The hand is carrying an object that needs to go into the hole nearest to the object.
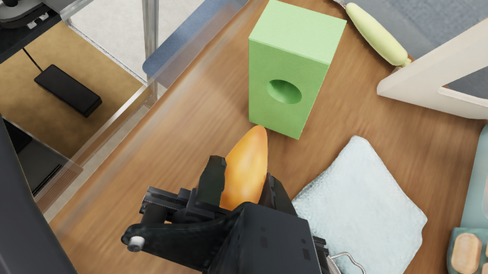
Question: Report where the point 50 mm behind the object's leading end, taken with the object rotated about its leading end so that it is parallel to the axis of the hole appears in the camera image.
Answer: [229, 194]

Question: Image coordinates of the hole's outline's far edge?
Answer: [279, 101]

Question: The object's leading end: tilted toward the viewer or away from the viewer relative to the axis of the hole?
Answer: Toward

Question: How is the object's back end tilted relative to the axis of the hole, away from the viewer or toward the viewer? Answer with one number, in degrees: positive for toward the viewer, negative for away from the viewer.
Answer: -12

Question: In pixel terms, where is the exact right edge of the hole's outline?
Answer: [301, 99]

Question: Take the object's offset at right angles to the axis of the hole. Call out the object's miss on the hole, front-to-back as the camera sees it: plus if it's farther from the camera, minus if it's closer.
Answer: +8.5 mm

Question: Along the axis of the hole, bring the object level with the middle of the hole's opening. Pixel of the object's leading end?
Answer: [275, 96]

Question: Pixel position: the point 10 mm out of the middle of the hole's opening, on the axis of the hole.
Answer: [278, 104]

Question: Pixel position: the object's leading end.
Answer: [261, 125]

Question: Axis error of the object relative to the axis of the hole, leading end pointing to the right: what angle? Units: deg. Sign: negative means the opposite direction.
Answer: -3

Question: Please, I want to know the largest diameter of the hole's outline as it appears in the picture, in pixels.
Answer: 38 px

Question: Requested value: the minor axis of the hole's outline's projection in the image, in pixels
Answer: 21 px

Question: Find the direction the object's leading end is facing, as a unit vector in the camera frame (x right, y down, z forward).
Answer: [0.36, -0.92, 0.18]

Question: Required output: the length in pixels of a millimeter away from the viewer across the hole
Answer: 0.9

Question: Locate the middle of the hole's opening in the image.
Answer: [283, 92]

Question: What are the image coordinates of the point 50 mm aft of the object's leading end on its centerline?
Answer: [233, 197]
